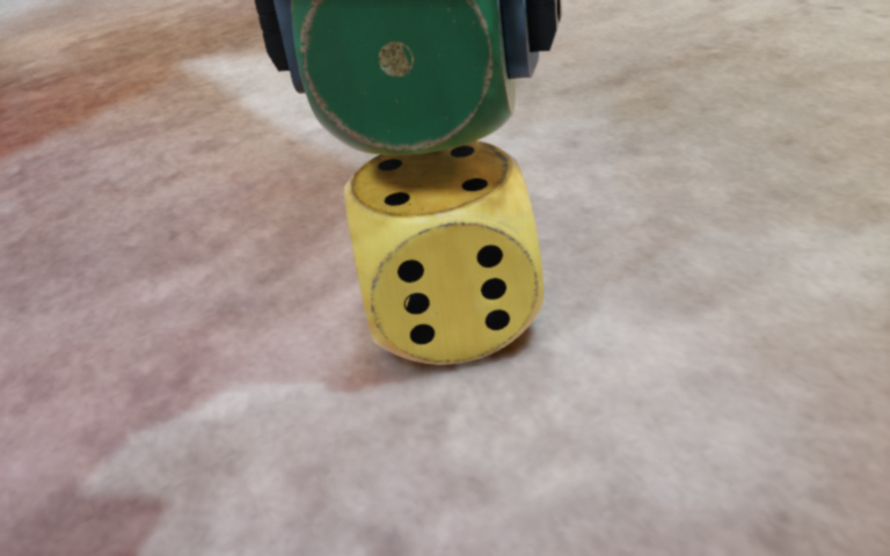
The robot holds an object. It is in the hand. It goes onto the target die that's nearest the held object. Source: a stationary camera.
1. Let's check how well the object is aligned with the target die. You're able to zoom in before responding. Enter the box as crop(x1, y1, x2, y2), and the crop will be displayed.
crop(330, 10, 660, 340)
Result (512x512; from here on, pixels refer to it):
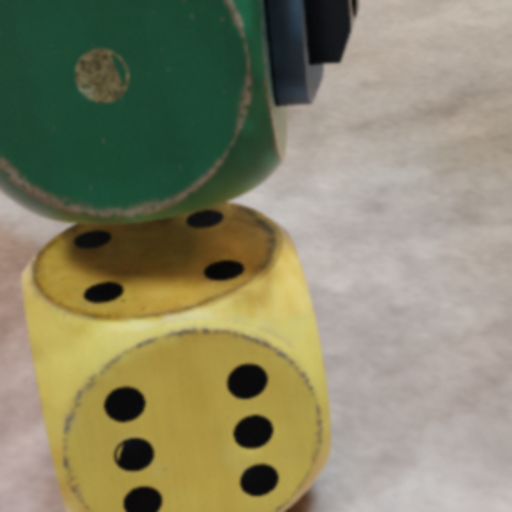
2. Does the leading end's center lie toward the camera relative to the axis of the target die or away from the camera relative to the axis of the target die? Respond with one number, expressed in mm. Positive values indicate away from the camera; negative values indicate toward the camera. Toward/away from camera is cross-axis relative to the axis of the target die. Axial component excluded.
5.6
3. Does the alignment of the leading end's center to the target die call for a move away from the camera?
No
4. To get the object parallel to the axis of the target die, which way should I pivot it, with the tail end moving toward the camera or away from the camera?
Toward
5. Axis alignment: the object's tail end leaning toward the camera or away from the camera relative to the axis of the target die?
Away
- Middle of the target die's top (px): (156, 254)
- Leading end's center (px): (147, 176)
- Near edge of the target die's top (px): (166, 320)
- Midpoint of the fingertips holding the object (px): (133, 78)
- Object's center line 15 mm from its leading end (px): (135, 93)
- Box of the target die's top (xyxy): [23, 195, 289, 323]
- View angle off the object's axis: 72°
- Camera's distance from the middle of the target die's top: 24.0 cm
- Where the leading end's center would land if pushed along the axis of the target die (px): (157, 239)
